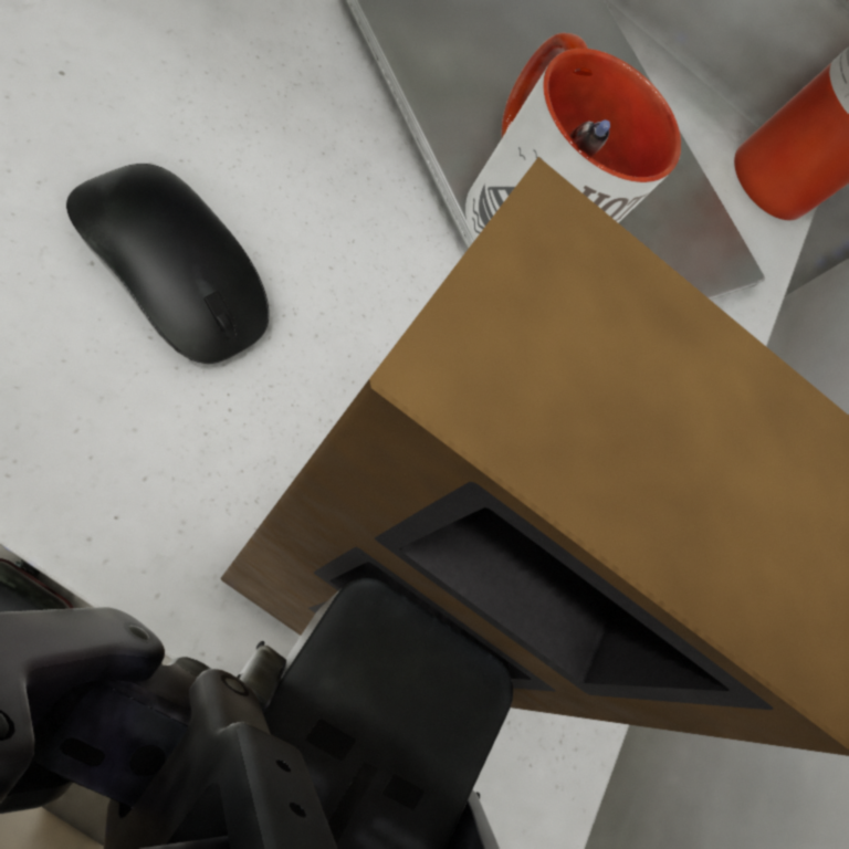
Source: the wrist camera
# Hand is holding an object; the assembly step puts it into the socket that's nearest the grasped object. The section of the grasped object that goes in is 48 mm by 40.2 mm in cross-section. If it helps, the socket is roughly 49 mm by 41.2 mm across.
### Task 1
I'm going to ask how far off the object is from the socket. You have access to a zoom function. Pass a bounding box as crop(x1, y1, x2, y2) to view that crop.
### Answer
crop(260, 460, 630, 830)
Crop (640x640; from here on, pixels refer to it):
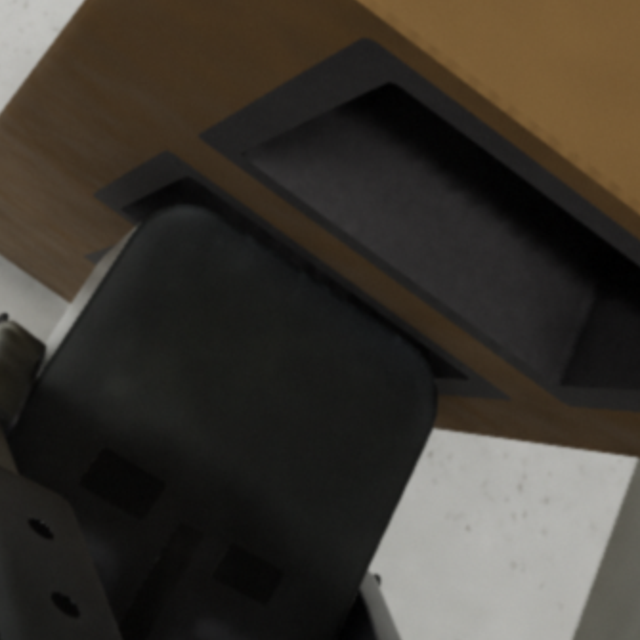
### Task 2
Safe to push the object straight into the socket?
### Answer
Not yet. Turn the object 5.3 degrees clockwise, as seen from its tail end. Then push it straight in.
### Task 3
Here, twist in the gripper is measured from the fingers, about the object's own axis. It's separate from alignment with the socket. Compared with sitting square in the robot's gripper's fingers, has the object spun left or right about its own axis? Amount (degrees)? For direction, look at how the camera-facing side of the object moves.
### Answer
Left, 0.7 degrees
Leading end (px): (277, 290)
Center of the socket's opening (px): (279, 286)
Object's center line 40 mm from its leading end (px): (128, 552)
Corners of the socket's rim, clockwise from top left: (118, 207), (188, 175), (473, 380), (350, 373)
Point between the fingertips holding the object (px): (141, 511)
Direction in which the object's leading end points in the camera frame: [0.50, -0.73, 0.47]
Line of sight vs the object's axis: 77.0 degrees
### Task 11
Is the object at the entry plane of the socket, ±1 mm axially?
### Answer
Yes
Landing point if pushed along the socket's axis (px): (280, 285)
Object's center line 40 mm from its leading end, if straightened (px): (129, 553)
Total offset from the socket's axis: 0.4 mm
